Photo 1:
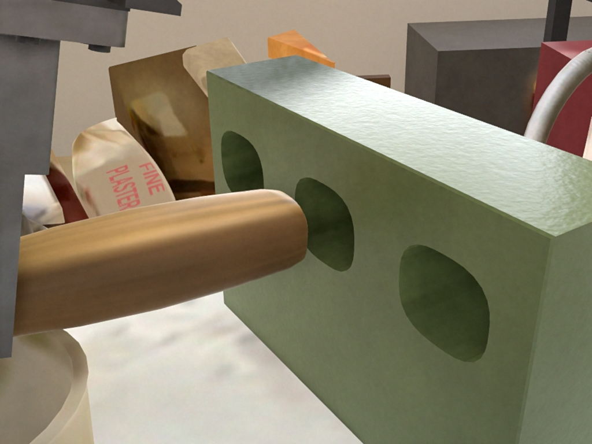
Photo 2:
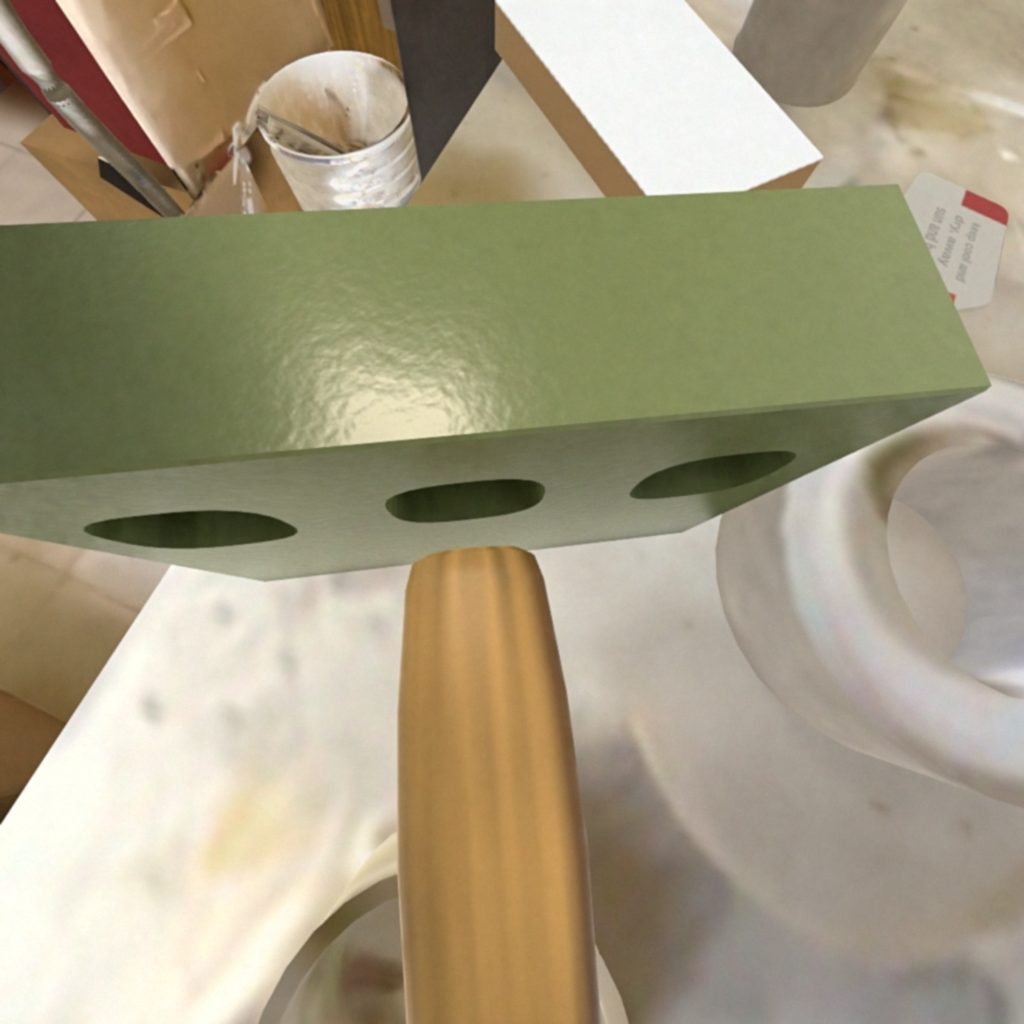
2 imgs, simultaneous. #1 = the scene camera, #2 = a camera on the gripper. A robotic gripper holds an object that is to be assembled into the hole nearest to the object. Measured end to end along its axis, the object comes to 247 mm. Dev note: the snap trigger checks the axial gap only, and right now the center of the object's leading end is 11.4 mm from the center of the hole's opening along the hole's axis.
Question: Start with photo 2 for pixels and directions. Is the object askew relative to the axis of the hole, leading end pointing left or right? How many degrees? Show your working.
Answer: Leading end at [474, 556]
50 mm back along its center line: [496, 878]
If it were straight, that would be at [506, 867]
The difference has a component of 11.3 px left
At about 6.5 px/mm, that's 11.3 / 6.5 = 1.7 mm
Its back end leans asin(1.7 / 50) = 2° that way, so its leading end points right
So: Right, 2°

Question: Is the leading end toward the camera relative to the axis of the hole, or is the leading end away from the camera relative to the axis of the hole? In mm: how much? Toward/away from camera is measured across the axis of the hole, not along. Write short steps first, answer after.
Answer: Photo 2: leading end at [474, 556], hole at [467, 503]
Photo 1: leading end at [291, 224], hole at [322, 224]
Let g be the gap along the axis, d the offset away from photo 2's camera, and s the offset to the right in photo 2
s ≈ 0.2 mm
In photo 2 it looks 10.0 mm out along the axis: 0.96 g + 0.28 d = 10.0
In photo 1 it looks -2.7 mm across the axis (down is positive): 0.84 d + 0.55 s = -2.7
Solving: g = 11.4 mm, d = -3.3 mm
So: Toward, 3.3 mm

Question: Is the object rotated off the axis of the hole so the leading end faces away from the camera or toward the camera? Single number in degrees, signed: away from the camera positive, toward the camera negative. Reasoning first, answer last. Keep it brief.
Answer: If it were straight, the object would be seen about 81° from end-on
It's seen about 78° from end-on
Its back end leans 81 - 78 = 3° toward the camera, so its leading end points away from the camera
So: 3
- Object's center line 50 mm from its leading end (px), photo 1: [124, 262]
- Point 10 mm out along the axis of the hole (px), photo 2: [472, 552]
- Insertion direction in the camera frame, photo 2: [-0.13, -0.96, 0.25]
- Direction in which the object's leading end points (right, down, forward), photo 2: [-0.10, -0.95, 0.31]
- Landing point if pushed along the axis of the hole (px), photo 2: [468, 498]
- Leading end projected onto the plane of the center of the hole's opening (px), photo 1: [323, 214]

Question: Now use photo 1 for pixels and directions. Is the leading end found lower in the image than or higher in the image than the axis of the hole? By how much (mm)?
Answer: Higher, 2.7 mm

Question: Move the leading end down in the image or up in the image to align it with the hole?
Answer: Down
